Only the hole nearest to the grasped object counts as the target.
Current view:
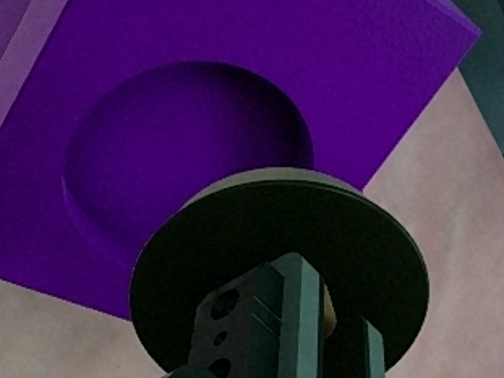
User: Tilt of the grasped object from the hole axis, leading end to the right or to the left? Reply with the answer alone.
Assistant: right

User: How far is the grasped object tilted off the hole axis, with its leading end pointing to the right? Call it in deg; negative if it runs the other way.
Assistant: 12

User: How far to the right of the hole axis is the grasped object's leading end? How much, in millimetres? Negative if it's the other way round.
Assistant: 11.6
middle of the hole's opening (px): (192, 178)
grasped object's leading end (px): (278, 265)
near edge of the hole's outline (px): (150, 68)
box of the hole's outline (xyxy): [62, 60, 313, 278]
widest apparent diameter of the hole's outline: 253 px
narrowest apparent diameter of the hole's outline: 214 px
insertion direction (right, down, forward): [-0.27, -0.61, 0.74]
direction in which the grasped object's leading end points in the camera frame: [-0.07, -0.64, 0.77]
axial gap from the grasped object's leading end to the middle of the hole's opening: 38.6 mm
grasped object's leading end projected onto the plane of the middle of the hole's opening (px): (240, 171)
